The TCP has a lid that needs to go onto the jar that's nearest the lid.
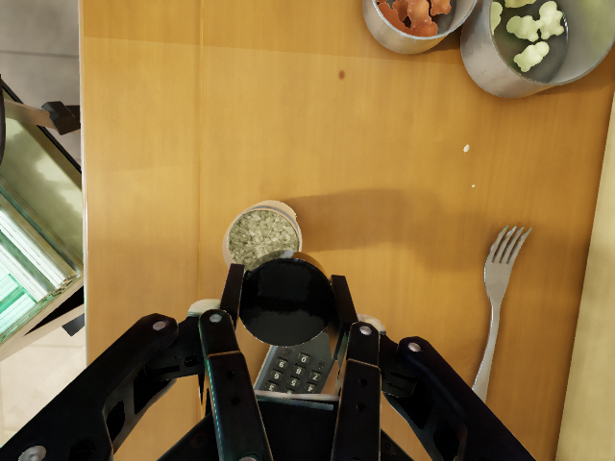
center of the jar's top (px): (263, 244)
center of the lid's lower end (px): (285, 292)
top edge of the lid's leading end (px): (285, 249)
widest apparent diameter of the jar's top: 69 px
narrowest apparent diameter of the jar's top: 66 px
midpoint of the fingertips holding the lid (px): (285, 284)
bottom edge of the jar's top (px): (263, 278)
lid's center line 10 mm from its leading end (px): (286, 302)
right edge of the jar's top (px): (297, 244)
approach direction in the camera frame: [-0.04, -0.12, 0.99]
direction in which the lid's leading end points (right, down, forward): [-0.08, -0.26, 0.96]
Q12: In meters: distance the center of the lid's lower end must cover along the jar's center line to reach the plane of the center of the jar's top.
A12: Hard to tell when looking along the axis: about 0.010 to 0.031 m. A look from the side would settle it.
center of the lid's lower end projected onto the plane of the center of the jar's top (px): (286, 282)
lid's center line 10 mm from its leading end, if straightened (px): (285, 299)
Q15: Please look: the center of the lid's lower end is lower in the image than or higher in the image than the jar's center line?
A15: lower
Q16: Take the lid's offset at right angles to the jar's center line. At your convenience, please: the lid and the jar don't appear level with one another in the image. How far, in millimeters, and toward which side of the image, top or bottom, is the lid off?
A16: Toward the bottom, 21 mm
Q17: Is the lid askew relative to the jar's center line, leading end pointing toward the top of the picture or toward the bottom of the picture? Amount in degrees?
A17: up, 8 deg
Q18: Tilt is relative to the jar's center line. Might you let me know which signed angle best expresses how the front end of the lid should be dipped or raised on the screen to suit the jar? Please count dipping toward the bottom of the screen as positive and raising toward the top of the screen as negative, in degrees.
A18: +8°
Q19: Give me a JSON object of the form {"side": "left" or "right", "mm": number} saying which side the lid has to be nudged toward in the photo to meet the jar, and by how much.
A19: {"side": "left", "mm": 12}
